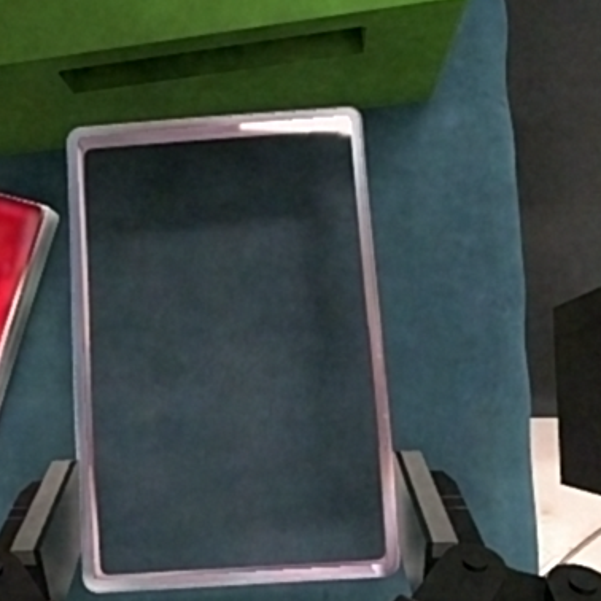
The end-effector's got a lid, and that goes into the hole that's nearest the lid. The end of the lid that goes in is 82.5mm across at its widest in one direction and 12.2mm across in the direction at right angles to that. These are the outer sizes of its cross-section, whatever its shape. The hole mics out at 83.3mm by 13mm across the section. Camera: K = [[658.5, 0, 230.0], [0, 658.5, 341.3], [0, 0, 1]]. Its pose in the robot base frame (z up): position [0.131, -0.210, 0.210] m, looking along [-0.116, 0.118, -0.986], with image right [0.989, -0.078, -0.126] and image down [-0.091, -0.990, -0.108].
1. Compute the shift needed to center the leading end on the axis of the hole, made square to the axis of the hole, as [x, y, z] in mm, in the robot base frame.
[2.0, 0.0, 9.8]
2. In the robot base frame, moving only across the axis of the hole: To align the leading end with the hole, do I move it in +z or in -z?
+z
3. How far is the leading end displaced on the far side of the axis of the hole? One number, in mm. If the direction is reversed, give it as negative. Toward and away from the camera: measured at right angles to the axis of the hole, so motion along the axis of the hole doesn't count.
9.9
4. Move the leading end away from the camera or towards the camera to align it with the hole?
Towards
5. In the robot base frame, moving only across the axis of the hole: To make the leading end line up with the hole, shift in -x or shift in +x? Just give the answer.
+x
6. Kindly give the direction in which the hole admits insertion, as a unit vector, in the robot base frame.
[0.00, 1.00, 0.00]
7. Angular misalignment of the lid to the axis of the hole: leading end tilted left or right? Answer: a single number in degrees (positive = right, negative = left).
1
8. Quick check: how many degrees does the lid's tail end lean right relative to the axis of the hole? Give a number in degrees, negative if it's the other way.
-1
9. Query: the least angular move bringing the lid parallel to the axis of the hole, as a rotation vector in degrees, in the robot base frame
[0, 0, 1]
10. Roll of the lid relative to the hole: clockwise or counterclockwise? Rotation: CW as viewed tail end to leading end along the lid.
Clockwise
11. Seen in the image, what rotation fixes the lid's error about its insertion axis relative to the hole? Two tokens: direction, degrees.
anticlockwise 4
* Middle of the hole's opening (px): (211, 61)
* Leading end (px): (213, 124)
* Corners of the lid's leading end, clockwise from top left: (68, 126), (357, 102), (351, 122), (80, 144)
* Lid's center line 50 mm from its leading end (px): (223, 296)
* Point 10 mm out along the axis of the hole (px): (214, 96)
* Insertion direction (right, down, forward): [-0.08, -0.99, 0.12]
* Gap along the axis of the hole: 13.2 mm
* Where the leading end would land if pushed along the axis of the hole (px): (209, 80)
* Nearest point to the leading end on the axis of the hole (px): (215, 107)
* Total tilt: 1 degree
